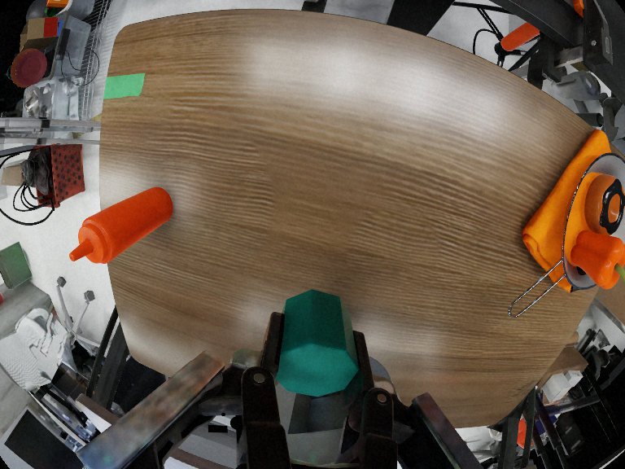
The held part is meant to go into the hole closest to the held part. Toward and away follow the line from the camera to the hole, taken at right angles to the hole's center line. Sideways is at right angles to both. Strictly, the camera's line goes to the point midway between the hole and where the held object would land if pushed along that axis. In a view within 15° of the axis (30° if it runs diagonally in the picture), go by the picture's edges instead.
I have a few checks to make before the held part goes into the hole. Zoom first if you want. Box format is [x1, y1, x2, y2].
[260, 229, 500, 469]
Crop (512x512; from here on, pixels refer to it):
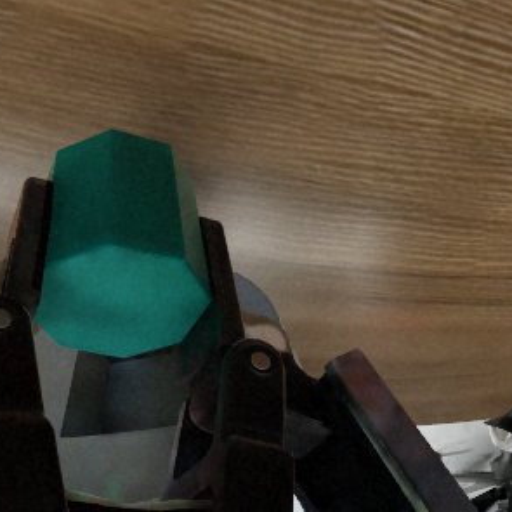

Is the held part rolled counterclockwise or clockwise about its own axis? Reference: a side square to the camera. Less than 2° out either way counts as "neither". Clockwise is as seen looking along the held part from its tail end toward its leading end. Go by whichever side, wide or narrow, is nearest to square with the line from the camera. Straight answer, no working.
Clockwise

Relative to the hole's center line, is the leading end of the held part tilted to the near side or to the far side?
Far side

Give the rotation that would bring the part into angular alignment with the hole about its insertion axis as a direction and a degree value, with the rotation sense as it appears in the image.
clockwise 5 deg

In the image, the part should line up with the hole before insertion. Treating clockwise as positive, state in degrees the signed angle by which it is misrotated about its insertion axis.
-5°

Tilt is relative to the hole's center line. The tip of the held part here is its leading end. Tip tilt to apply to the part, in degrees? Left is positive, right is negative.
+3°

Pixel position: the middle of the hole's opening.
(132, 371)

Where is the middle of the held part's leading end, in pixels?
(150, 287)

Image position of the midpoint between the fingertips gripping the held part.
(116, 222)

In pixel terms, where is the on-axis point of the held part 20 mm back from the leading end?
(114, 240)

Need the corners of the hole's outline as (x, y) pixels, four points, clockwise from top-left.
(82, 328), (197, 303), (196, 422), (59, 438)

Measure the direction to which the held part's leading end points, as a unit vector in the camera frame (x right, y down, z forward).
[0.45, 0.83, 0.33]

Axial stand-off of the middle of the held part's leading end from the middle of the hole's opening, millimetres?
30.9 mm

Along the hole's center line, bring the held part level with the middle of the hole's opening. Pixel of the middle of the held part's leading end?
(192, 351)

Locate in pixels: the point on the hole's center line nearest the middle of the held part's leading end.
(84, 309)
